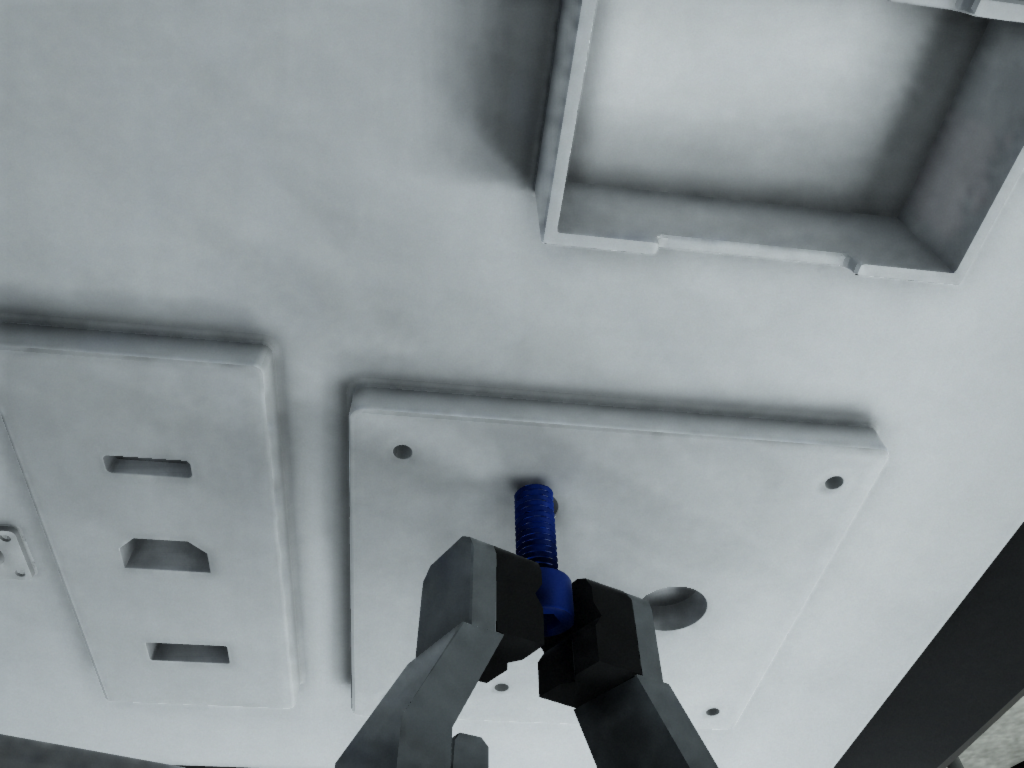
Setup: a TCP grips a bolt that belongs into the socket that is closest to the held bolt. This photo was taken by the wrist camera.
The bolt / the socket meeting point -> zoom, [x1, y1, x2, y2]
[430, 420, 670, 660]
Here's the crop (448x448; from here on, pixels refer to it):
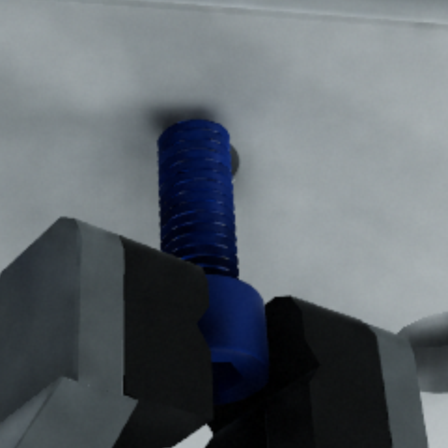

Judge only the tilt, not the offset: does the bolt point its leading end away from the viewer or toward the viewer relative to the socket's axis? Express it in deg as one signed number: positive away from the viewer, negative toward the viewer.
-9

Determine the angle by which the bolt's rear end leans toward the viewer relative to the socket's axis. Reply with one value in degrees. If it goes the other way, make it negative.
-9

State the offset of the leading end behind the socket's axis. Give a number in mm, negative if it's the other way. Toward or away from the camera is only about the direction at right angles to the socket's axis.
-5.6

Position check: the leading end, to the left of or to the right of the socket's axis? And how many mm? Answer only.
0.5 mm left

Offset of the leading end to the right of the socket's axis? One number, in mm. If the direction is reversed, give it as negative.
-0.5
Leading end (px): (193, 138)
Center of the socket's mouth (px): (199, 163)
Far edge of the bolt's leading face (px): (195, 159)
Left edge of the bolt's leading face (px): (156, 140)
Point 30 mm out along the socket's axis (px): (215, 390)
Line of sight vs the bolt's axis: 55°
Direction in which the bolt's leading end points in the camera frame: [-0.02, -0.72, 0.69]
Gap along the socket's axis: 1.5 mm
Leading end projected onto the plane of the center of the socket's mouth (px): (192, 129)
